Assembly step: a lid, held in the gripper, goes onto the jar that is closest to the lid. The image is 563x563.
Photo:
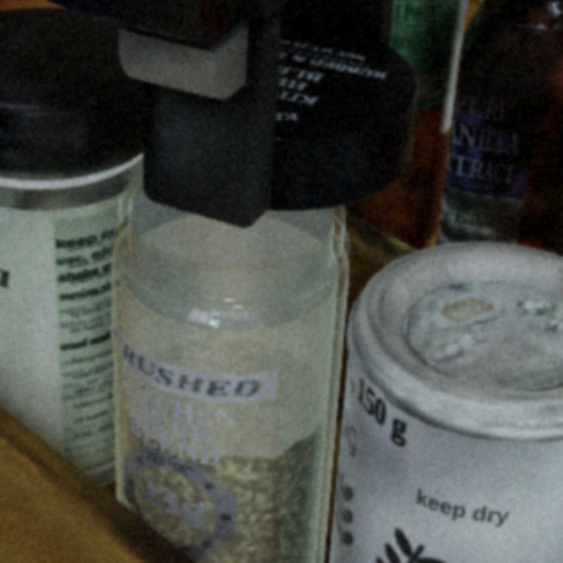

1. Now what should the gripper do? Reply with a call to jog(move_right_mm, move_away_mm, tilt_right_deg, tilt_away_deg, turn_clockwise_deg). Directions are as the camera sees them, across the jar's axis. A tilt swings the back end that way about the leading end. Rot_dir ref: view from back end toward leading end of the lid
jog(-8.3, 3.0, 0, 0, 0)
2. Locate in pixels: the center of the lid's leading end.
(278, 142)
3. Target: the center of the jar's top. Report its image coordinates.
(231, 207)
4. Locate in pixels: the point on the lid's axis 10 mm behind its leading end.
(281, 93)
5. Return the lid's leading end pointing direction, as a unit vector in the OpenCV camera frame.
[-0.04, 0.79, 0.61]
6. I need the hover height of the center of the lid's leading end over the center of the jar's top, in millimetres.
16.2
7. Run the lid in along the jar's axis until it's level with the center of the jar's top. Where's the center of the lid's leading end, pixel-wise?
(274, 217)
